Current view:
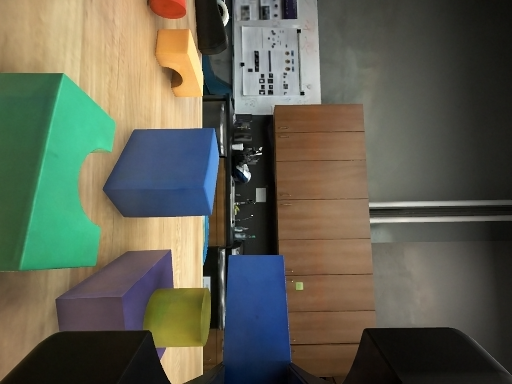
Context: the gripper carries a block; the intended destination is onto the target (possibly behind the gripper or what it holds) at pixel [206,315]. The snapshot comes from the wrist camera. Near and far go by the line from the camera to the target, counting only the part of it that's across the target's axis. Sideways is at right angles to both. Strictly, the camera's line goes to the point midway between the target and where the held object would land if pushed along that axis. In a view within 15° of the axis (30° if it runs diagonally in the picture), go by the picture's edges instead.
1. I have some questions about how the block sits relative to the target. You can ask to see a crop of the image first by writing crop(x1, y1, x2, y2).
crop(140, 174, 350, 384)
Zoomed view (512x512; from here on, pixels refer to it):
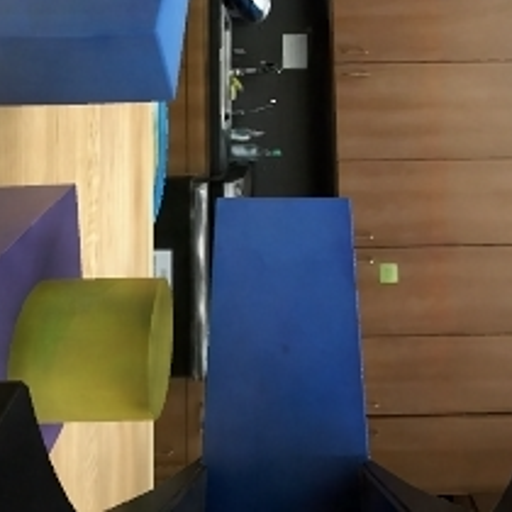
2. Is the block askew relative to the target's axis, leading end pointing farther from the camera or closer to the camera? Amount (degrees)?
closer, 1 deg
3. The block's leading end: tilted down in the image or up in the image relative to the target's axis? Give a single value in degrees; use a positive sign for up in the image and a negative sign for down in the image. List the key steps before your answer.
Leading end at (220, 364)
30 mm back along its center line: (323, 363)
If it were straight, that would be at (323, 361)
The difference has a component of 2.0 px down in the image
At about 3.95 px/mm, that's 2.0 / 3.95 = 0.5 mm
Its back end leans asin(0.5 / 30) = 1° that way, so its leading end points up in the image
So: 1
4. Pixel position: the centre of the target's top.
(162, 344)
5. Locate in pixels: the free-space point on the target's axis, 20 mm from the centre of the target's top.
(228, 342)
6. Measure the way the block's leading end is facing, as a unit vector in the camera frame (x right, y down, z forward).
[-1.00, 0.00, -0.01]
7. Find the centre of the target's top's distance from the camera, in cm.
20.0 cm
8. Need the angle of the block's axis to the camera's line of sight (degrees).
85 deg
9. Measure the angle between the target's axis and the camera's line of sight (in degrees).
79 deg
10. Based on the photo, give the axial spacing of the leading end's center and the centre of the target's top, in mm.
18.2 mm
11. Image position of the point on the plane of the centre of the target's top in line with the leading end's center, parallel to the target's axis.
(157, 366)
